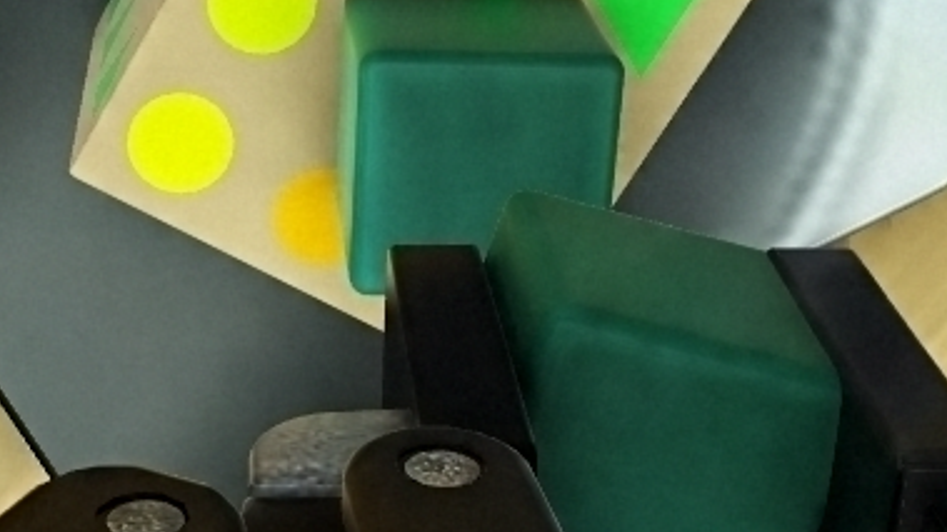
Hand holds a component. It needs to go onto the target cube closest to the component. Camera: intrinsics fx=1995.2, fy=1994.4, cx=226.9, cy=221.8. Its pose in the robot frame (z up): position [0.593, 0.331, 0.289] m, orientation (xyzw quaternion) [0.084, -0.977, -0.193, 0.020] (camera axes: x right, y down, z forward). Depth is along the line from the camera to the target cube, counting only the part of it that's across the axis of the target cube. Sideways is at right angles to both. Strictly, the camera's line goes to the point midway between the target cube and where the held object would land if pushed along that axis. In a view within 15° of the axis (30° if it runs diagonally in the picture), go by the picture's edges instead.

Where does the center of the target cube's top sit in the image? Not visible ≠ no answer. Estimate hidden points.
(486, 184)
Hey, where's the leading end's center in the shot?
(603, 347)
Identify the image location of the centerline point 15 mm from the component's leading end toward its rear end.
(635, 432)
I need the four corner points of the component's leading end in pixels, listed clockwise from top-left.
(509, 177), (797, 253), (691, 506), (416, 438)
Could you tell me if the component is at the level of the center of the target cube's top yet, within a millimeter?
No
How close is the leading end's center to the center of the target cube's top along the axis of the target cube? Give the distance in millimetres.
26.8 mm
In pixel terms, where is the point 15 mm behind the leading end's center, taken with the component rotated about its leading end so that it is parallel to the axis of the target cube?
(637, 431)
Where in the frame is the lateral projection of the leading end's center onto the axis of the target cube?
(526, 298)
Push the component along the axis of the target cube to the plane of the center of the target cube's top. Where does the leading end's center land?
(553, 228)
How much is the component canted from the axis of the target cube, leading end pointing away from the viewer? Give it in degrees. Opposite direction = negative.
0
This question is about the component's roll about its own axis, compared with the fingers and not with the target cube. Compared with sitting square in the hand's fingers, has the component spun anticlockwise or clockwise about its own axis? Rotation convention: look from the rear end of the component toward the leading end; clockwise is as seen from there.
Clockwise
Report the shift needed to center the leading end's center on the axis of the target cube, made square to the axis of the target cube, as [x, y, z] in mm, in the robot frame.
[7.6, -3.5, 0.0]
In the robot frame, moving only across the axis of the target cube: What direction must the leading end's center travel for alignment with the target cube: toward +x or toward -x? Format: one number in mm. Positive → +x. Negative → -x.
7.6
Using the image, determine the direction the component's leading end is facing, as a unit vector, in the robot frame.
[-0.01, -0.01, -1.00]
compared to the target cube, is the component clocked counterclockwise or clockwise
clockwise
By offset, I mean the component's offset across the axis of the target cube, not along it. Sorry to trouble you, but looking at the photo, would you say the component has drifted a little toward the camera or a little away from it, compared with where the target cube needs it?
away
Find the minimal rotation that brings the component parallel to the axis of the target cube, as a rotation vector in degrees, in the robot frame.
[1, -1, 0]
